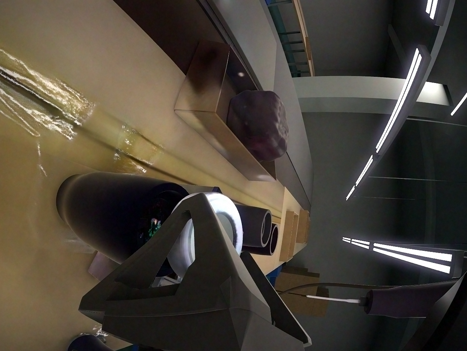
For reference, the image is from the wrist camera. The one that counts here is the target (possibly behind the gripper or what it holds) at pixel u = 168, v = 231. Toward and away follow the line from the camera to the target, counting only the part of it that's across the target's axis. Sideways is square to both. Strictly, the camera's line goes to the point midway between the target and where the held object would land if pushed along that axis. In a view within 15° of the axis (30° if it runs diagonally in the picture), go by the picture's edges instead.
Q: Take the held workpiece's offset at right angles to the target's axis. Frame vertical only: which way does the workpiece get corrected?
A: Toward the bottom
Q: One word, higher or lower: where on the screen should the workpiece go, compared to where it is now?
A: lower
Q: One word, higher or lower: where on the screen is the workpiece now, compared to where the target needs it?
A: higher
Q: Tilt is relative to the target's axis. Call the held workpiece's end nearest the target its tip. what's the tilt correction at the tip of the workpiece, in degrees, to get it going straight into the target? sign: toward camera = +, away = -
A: +11°
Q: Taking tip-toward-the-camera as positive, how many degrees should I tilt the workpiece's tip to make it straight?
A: 11 degrees
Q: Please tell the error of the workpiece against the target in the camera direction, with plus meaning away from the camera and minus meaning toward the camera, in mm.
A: -4.0 mm
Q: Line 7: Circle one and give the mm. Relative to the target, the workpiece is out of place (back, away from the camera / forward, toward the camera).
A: Forward, toward the camera, 4.0 mm
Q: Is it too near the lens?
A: Yes
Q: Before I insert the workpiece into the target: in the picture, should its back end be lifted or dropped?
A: Dropped
